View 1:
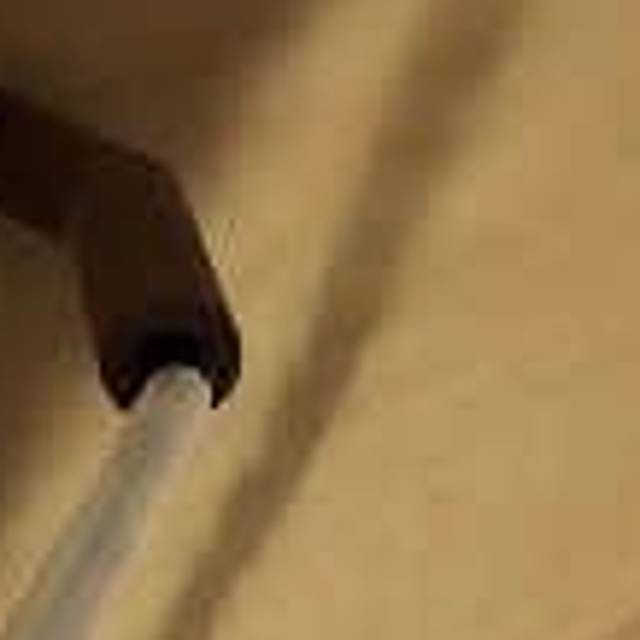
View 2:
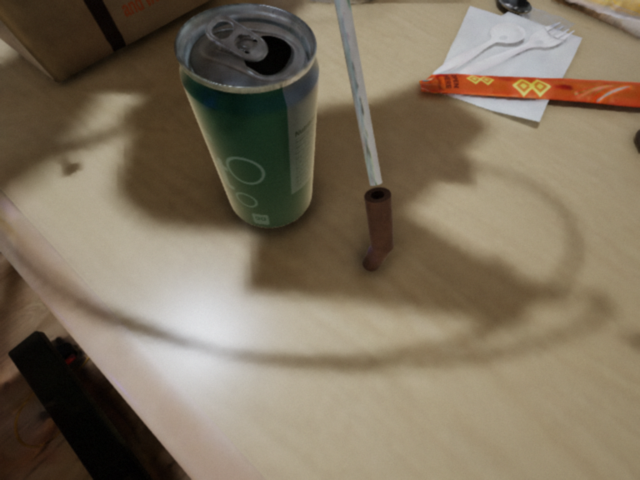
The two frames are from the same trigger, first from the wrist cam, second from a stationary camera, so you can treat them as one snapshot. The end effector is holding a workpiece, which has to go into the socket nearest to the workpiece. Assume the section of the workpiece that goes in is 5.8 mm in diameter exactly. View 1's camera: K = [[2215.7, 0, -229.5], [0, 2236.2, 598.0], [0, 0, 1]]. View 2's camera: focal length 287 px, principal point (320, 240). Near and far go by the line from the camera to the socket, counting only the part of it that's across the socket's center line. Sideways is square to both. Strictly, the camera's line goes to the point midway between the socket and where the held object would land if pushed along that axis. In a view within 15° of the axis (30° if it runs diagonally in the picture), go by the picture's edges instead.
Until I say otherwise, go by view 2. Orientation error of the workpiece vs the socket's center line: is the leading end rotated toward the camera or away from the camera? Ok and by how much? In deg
Toward, 19°

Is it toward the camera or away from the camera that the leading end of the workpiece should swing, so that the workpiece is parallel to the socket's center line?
Away

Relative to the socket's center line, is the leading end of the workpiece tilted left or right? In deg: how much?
Right, 5°

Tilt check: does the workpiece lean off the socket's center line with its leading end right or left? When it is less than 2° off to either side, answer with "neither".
Right

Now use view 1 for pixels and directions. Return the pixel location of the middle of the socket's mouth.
(171, 362)

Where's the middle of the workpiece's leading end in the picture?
(178, 396)

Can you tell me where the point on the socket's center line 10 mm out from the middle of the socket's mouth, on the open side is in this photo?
(187, 413)

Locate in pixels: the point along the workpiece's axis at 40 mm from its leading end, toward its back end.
(78, 579)

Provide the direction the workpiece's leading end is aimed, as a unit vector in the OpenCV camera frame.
[0.34, -0.41, 0.85]

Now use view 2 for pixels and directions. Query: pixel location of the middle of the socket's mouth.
(377, 194)

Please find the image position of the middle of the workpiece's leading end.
(376, 183)

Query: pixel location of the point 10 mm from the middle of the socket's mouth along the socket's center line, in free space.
(375, 177)

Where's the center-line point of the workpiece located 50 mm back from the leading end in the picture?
(354, 65)

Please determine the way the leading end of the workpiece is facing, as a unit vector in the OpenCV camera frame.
[0.25, 0.89, 0.38]

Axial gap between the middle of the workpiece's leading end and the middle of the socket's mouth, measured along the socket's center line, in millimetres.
6.4 mm

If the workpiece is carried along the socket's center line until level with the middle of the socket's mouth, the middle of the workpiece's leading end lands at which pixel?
(377, 194)

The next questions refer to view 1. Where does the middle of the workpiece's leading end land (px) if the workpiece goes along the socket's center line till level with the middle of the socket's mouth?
(168, 364)
